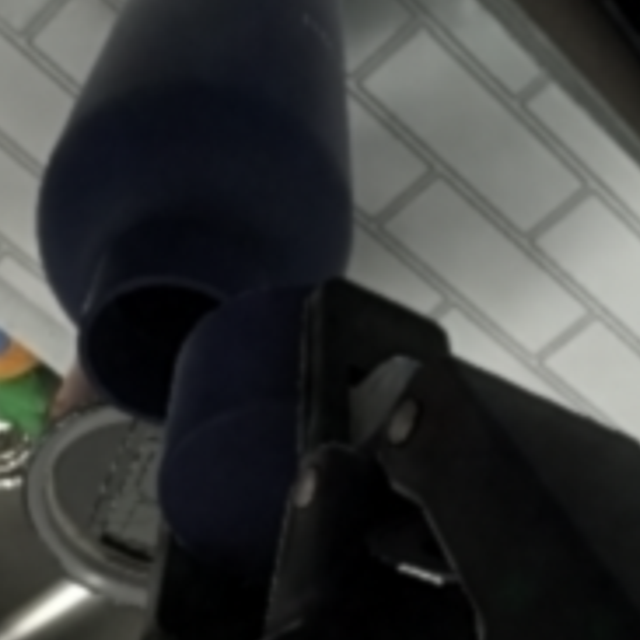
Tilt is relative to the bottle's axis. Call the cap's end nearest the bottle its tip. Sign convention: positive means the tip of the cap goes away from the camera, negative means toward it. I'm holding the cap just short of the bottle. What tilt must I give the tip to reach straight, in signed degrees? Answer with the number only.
3.3
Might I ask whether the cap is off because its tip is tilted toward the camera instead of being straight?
Yes
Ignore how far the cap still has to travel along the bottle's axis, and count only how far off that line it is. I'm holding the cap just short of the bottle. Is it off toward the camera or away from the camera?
It's off toward the camera.
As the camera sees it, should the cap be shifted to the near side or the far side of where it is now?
the far side
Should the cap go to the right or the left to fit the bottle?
It should go to the left.
